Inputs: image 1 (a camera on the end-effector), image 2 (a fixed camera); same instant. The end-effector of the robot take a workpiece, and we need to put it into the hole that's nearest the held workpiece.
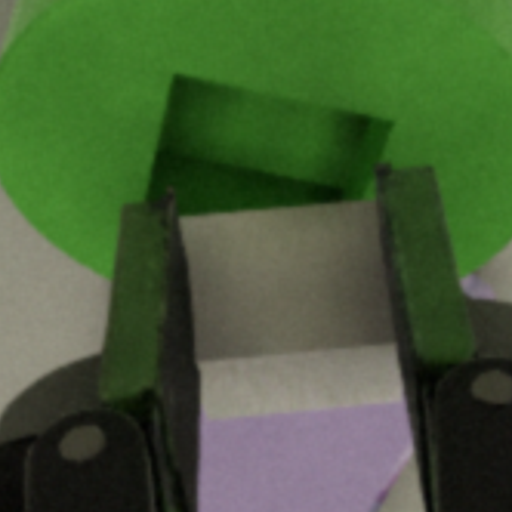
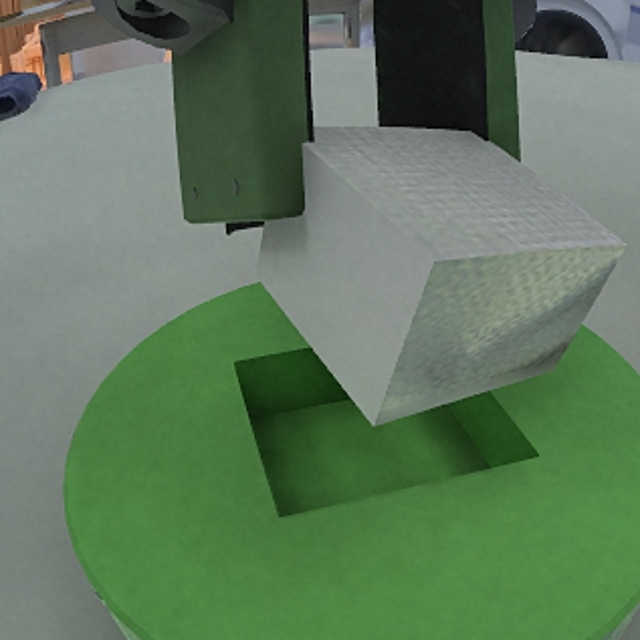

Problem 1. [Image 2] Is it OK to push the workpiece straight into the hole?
No. Swing the workpiece's tail end 14 degrees left and 6 degrees farther from the camera, pivoting on its leading end. Turn it 16 degrees clockwise, as seen from its tail end. Shift the workpiece 4 mm left. Then guide it straight in.
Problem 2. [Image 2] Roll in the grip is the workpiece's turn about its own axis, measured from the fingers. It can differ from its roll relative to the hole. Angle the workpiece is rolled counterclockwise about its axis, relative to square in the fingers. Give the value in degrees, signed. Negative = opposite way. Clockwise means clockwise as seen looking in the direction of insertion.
-3
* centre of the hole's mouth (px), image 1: (263,166)
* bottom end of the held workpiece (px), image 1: (284,245)
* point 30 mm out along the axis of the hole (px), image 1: (248,337)
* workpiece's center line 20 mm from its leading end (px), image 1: (298,381)
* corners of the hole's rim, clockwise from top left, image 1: (174,73), (403,123), (341,247), (135,205)
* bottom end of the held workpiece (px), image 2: (407,321)
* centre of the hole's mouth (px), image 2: (372,403)
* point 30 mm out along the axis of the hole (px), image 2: (373,198)
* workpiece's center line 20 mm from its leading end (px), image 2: (460,185)
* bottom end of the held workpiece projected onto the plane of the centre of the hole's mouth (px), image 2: (404,401)
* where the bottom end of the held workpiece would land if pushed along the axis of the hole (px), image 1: (289,174)
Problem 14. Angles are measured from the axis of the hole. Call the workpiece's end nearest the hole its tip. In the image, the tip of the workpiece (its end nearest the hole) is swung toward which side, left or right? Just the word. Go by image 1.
left
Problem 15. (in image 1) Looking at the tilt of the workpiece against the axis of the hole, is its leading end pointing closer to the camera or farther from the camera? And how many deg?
closer, 13 degrees
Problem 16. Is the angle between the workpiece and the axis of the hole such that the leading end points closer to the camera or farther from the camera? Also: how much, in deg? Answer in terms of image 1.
closer, 13 degrees
